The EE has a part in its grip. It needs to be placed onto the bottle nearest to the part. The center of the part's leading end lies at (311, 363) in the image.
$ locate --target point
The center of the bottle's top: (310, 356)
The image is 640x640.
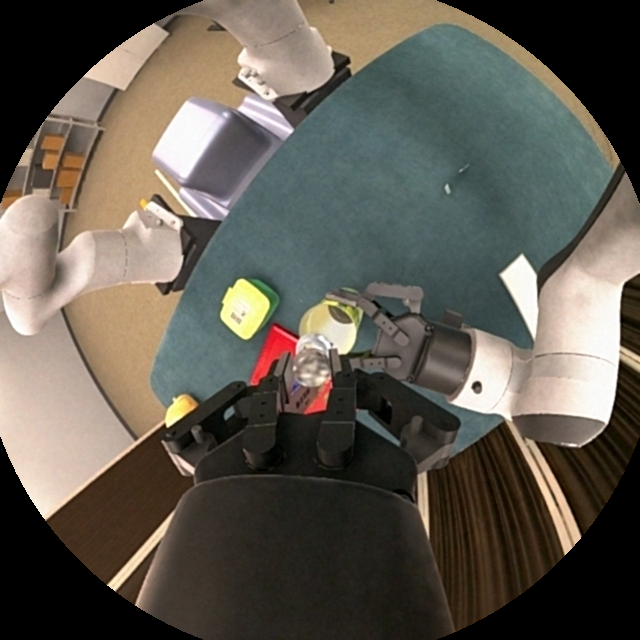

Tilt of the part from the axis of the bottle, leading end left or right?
left
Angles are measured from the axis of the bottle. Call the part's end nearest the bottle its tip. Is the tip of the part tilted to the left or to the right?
The tip is tilted to the left.
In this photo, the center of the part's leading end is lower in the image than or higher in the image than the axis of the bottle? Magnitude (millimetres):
1 mm lower
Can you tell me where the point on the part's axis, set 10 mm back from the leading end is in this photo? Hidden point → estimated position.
(311, 370)
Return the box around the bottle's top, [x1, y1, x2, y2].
[296, 341, 324, 369]
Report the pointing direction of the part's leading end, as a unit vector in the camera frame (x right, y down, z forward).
[-0.02, -0.36, 0.93]
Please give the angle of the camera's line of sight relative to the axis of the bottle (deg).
29
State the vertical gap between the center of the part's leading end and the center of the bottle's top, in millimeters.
13
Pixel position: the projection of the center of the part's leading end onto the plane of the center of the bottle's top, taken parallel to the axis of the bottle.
(316, 357)
